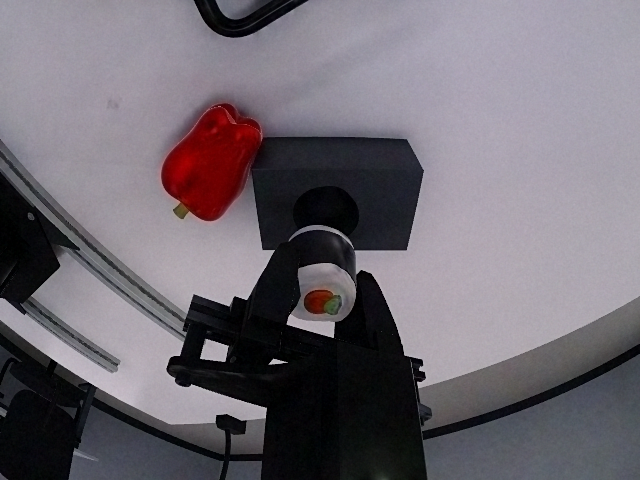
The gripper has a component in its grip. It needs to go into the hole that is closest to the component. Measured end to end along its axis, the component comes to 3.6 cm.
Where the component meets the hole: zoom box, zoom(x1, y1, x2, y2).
zoom(220, 80, 410, 270)
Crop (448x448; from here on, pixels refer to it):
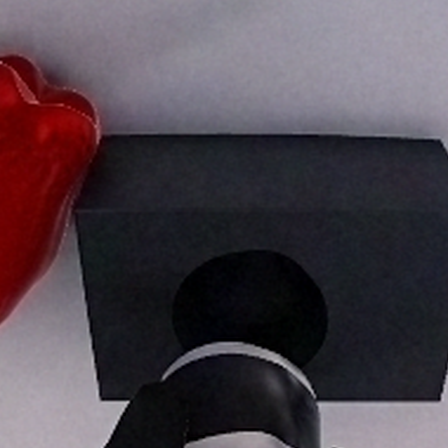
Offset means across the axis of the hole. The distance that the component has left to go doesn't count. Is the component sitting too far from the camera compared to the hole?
Yes
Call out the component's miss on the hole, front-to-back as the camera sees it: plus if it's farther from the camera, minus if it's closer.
+1.4 mm
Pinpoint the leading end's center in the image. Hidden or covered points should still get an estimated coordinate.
(237, 401)
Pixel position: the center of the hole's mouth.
(252, 319)
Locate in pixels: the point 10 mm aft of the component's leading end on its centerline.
(237, 435)
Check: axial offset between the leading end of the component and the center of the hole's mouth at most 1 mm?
No
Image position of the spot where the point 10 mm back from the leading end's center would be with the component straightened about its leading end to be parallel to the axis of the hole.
(237, 435)
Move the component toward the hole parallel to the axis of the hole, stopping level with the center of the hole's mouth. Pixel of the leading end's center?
(237, 324)
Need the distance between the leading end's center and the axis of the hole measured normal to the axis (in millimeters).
3.9 mm
